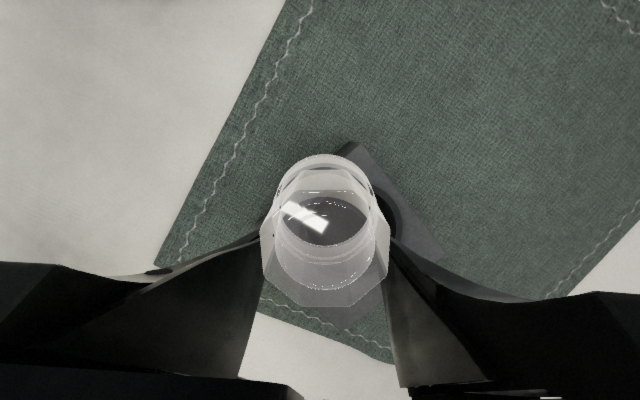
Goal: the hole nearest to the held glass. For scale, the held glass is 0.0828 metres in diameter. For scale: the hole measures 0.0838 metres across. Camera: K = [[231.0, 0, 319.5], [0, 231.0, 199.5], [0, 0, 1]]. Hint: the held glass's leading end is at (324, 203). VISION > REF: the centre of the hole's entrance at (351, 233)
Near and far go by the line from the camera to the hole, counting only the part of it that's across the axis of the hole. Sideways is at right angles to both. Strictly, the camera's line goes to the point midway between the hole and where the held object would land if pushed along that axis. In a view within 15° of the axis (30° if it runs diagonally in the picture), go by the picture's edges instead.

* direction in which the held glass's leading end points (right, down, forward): [0.02, -0.26, 0.97]
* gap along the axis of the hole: 4.9 mm
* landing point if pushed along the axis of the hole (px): (324, 201)
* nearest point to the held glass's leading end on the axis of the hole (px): (352, 235)
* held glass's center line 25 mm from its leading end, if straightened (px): (327, 212)

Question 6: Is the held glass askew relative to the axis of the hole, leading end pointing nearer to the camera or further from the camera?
further

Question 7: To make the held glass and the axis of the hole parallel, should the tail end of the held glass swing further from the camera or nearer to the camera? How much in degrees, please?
2.7° further

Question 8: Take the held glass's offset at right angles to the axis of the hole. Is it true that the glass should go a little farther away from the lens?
Yes

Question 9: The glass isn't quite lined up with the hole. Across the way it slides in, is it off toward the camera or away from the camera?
toward

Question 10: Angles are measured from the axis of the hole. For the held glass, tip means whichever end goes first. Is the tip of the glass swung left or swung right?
It's swung right.

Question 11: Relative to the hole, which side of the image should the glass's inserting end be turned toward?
Left
